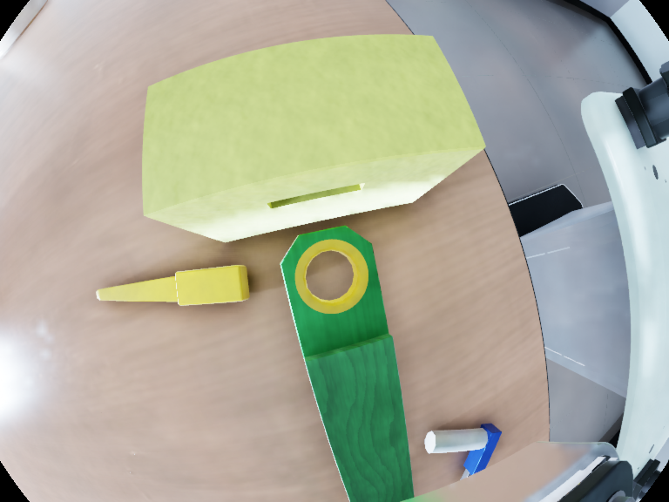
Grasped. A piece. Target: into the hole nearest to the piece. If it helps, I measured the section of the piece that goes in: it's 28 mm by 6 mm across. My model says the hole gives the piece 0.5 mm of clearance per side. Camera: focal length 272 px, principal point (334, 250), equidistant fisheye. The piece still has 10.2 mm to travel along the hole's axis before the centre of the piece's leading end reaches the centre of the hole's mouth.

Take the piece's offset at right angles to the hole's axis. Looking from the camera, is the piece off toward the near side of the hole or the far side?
Far side
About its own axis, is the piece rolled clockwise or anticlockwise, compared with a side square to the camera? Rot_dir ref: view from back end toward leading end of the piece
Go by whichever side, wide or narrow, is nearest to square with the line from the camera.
Clockwise
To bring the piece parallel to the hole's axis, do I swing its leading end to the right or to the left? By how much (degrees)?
0.4 deg left
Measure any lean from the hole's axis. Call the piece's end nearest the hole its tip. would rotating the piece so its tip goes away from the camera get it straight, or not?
yes
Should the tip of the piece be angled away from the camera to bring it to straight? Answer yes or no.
yes
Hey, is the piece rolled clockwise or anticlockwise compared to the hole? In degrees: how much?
7.8 deg clockwise
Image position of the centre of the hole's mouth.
(316, 195)
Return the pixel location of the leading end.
(320, 230)
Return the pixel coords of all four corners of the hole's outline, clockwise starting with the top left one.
(266, 203), (365, 182), (361, 189), (270, 208)
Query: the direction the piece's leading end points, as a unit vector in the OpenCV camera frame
[-0.21, -0.98, -0.04]
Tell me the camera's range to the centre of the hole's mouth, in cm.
8.1 cm
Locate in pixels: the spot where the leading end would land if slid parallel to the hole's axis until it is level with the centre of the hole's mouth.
(313, 198)
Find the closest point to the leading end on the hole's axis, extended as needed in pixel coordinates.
(323, 228)
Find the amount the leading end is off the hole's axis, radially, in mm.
2.9
